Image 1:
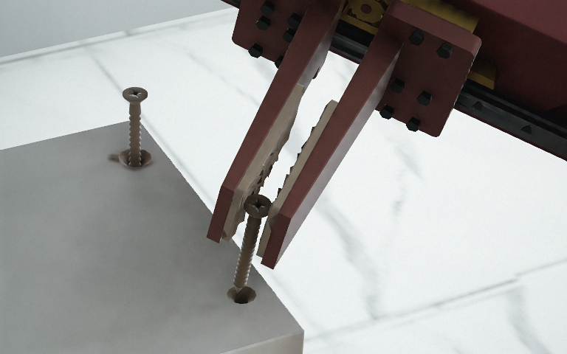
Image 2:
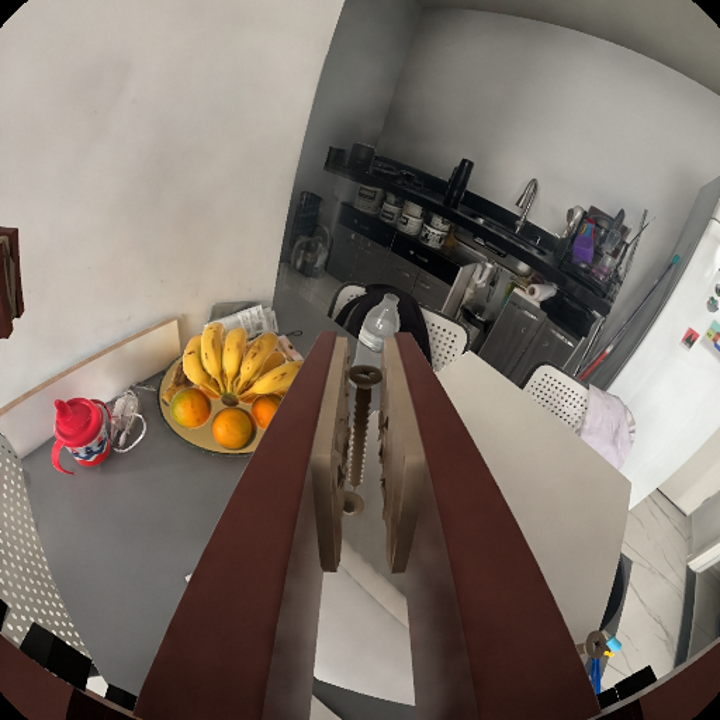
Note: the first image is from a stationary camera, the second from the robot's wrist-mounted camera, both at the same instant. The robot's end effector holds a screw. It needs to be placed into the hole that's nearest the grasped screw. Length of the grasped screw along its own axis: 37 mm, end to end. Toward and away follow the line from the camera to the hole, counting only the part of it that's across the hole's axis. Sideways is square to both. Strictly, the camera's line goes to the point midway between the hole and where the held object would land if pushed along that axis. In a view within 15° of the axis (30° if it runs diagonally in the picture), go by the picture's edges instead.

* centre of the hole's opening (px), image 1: [241, 294]
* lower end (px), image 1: [237, 293]
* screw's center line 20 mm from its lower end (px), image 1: [248, 246]
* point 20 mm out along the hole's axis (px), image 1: [244, 233]
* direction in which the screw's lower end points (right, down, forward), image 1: [-0.16, 0.64, 0.75]
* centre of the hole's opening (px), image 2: [350, 503]
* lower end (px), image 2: [354, 492]
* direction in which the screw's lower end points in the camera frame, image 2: [-0.07, 0.89, 0.46]
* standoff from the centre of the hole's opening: 2 mm
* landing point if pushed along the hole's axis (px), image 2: [352, 496]
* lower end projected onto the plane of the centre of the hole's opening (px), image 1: [236, 299]

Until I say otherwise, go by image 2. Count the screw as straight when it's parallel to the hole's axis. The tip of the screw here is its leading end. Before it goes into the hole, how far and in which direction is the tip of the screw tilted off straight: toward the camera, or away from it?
6° toward the camera

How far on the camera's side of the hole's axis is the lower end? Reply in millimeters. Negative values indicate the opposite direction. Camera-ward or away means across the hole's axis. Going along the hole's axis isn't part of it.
-2

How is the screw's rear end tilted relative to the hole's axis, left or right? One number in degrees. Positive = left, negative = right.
+14

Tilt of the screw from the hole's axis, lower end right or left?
right
